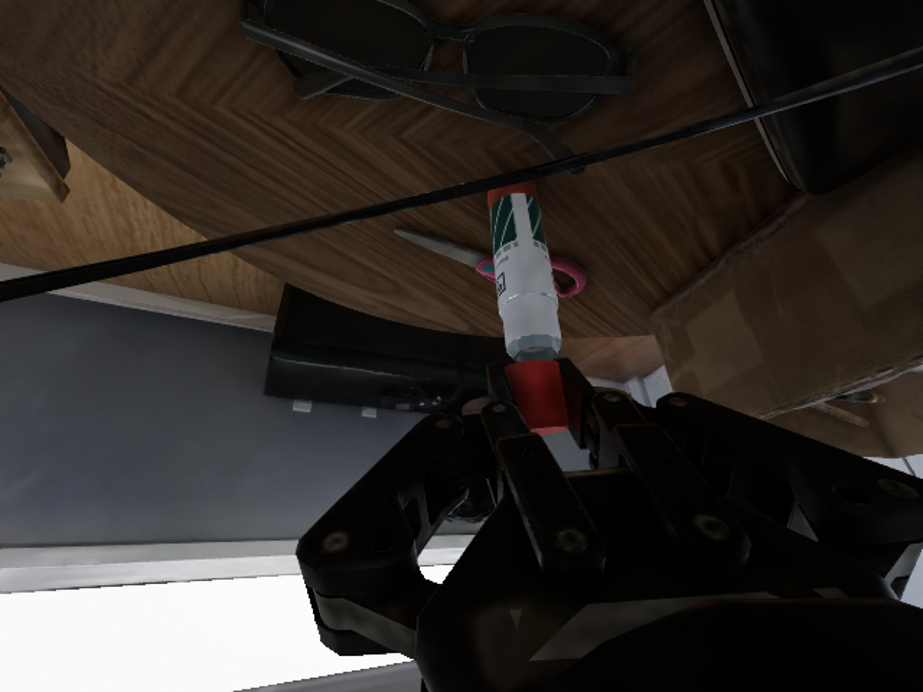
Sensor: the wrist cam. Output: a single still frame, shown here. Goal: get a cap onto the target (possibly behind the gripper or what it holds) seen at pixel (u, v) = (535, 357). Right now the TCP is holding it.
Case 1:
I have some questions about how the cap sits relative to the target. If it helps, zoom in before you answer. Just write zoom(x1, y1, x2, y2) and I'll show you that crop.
zoom(450, 280, 610, 440)
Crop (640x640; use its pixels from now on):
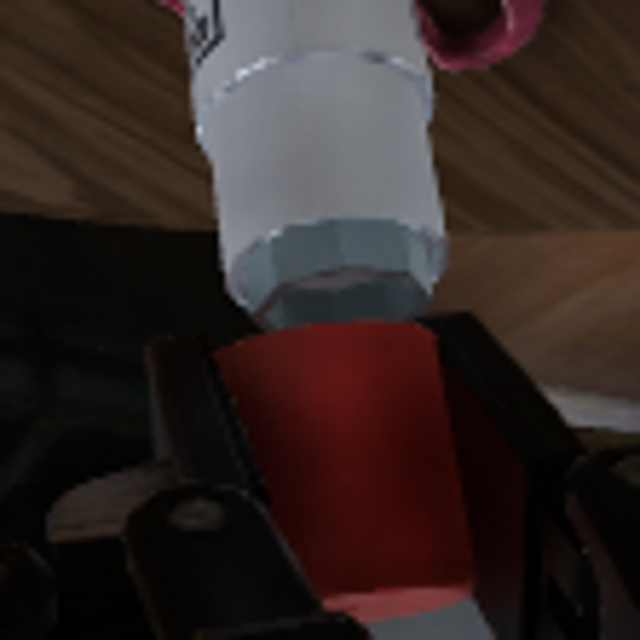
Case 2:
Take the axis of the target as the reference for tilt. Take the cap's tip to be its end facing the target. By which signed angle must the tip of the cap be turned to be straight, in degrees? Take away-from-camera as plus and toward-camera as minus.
+9°
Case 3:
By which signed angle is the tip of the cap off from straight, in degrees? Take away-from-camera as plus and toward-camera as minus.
-9°
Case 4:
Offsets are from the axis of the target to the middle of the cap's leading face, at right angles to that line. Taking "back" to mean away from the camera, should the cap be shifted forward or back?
forward
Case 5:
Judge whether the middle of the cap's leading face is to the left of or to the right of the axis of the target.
left
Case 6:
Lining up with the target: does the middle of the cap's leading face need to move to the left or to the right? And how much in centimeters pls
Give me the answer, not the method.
right, 0.4 cm
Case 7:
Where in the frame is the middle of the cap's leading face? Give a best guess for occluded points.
[314, 359]
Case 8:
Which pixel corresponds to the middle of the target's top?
[341, 309]
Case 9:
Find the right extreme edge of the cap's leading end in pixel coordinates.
[439, 341]
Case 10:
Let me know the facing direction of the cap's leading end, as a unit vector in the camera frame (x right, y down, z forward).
[-0.09, -0.93, 0.35]
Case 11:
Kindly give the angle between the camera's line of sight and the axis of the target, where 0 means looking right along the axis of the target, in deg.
63 deg
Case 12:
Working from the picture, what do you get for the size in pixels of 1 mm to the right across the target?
9.7
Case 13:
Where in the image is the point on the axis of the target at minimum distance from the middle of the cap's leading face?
[344, 331]
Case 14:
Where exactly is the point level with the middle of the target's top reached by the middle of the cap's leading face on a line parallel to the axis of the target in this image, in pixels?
[311, 338]
